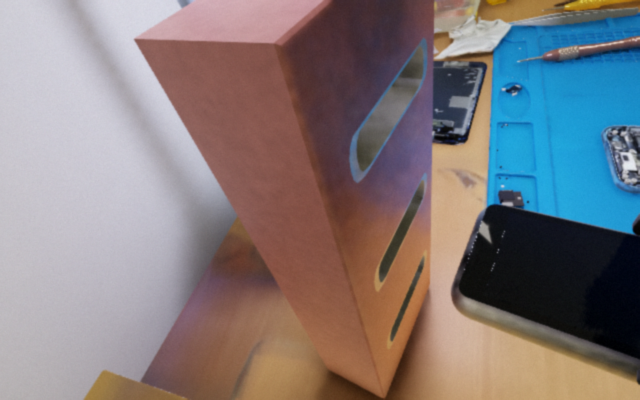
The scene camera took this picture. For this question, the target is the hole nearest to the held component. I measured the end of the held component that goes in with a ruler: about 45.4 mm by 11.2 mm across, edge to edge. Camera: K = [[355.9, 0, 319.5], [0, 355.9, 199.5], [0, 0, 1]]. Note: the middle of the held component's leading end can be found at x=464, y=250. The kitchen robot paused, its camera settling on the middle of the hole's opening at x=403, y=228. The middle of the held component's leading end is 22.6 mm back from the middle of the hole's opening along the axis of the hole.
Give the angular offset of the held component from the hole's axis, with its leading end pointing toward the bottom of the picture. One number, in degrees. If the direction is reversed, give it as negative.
-0.4

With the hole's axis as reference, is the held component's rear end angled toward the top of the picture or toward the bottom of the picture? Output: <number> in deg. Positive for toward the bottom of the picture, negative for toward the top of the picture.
0.4

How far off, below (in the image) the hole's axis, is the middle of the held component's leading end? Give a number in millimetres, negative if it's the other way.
2

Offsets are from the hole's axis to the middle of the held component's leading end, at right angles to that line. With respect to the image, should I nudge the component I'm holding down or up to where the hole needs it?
up

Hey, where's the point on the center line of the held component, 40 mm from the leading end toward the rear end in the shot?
x=605, y=292

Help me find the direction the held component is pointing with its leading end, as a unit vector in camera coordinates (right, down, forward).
[-0.84, -0.24, 0.49]

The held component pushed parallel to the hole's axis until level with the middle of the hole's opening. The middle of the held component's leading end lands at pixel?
x=402, y=232

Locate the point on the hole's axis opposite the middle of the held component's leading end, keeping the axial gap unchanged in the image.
x=465, y=245

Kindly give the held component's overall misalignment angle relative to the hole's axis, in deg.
0.8°
